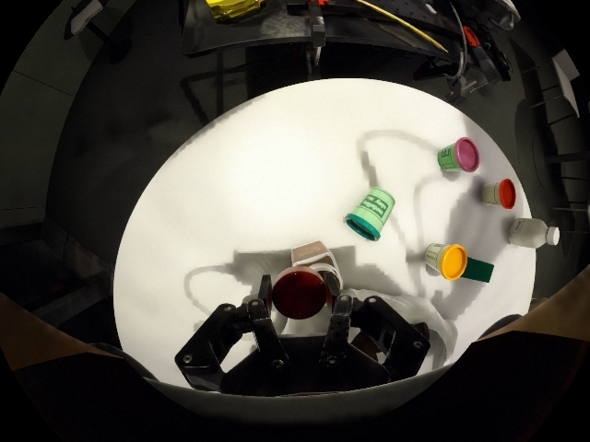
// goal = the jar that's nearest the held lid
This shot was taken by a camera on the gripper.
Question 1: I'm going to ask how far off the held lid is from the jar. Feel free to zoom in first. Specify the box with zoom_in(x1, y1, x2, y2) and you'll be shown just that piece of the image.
zoom_in(250, 230, 390, 370)
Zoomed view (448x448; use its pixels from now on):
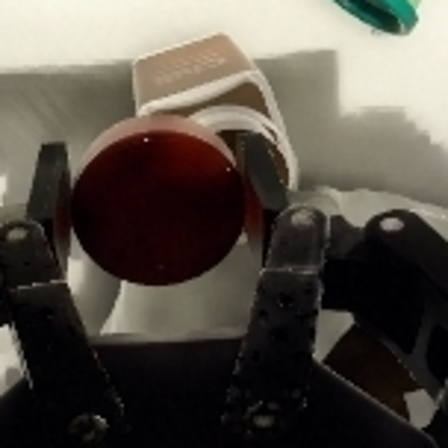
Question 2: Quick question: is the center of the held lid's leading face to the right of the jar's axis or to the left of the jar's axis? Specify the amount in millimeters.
20 mm left
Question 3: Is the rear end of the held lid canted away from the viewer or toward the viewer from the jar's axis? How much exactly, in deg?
1° away
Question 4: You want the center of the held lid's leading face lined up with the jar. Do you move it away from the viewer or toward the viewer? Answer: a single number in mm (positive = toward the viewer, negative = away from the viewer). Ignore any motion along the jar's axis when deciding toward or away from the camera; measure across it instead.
-6
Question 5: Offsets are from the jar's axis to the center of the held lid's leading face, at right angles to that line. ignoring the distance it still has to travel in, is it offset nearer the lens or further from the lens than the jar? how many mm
nearer the lens, 6 mm
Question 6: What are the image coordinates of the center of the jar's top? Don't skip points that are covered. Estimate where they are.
(231, 184)
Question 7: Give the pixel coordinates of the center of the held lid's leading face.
(157, 190)
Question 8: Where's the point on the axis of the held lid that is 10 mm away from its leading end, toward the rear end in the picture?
(158, 206)
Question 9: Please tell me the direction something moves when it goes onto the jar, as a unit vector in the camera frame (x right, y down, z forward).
[-0.03, -0.08, 1.00]
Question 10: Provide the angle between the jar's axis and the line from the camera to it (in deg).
24
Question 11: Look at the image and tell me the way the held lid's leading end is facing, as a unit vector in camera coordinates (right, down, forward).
[-0.02, -0.10, 1.00]
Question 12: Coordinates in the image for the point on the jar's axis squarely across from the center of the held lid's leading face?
(234, 190)
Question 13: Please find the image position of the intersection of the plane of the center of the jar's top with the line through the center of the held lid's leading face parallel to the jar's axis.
(156, 184)
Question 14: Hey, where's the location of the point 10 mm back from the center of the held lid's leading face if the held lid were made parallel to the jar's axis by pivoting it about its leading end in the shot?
(159, 205)
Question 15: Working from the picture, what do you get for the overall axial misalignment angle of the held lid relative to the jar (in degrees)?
1
